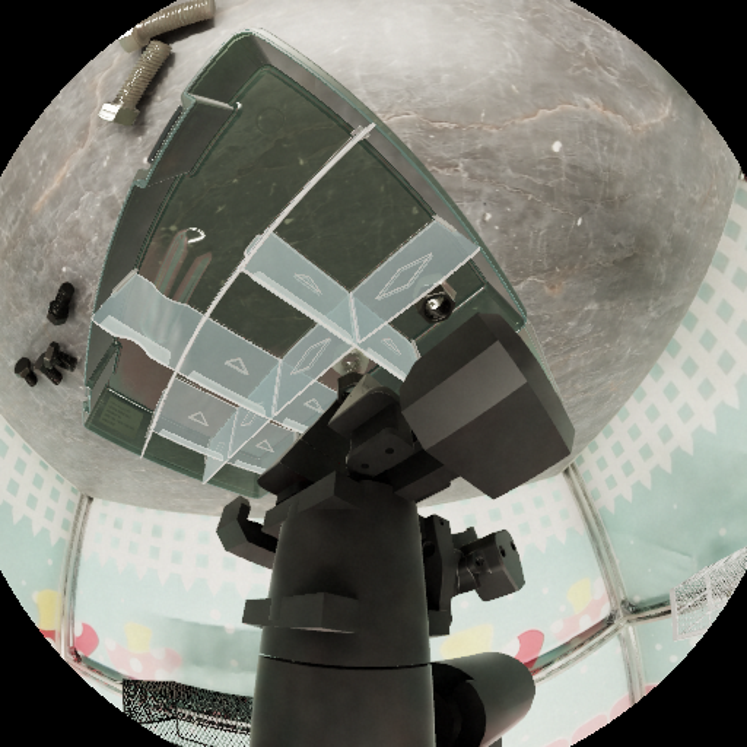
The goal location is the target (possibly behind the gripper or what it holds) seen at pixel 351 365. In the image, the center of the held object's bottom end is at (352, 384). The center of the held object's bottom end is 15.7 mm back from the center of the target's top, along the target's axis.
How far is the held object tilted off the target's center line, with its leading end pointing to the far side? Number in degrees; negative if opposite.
3
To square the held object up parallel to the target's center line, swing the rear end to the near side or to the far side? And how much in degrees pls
Far side, 3°
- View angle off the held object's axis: 44°
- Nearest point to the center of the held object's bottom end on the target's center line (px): (353, 381)
